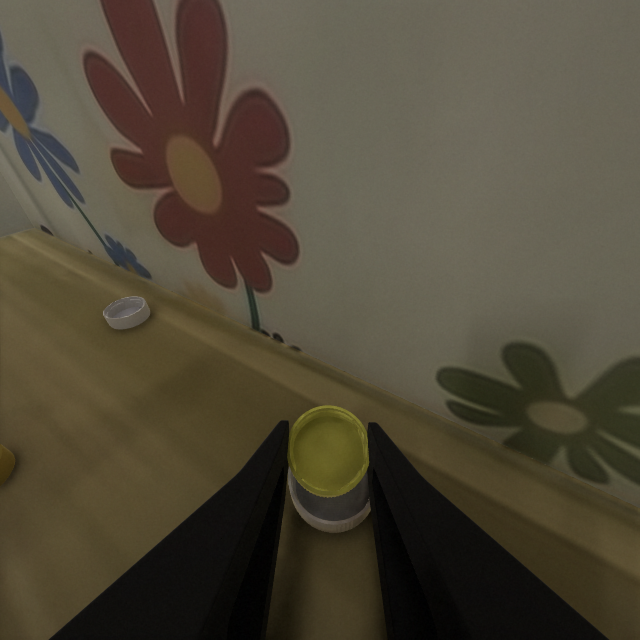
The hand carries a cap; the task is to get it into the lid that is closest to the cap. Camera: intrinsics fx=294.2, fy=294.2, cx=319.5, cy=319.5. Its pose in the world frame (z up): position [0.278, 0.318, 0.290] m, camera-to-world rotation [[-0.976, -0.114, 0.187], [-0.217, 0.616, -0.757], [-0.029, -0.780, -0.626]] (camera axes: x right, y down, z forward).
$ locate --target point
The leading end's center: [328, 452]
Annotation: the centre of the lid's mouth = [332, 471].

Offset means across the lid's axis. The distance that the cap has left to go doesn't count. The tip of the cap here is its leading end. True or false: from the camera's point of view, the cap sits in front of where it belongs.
True
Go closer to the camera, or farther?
Farther.
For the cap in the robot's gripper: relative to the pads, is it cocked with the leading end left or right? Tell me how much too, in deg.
0°
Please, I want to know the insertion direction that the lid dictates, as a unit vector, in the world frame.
[0.00, 0.00, -1.00]
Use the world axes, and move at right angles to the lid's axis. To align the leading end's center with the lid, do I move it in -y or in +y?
-y
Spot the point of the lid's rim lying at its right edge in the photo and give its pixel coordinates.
[375, 472]
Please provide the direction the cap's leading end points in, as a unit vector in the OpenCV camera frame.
[0.00, 0.58, 0.82]
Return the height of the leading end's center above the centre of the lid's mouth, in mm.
23.7
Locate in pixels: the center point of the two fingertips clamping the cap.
[328, 434]
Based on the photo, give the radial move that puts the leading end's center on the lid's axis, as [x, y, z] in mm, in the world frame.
[-1.1, -3.7, 0.0]
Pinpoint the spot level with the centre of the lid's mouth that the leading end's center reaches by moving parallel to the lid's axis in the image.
[328, 480]
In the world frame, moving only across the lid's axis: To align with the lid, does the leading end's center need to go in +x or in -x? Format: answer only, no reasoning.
-x
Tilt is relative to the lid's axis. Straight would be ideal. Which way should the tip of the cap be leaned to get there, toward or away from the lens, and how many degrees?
Toward the lens, 16°
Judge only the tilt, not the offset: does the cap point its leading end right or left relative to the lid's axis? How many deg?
2° left
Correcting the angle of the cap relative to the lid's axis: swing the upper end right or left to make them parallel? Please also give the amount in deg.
2° left
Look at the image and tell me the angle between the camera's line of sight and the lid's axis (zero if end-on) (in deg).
24
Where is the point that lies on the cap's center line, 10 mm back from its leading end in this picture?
[328, 447]
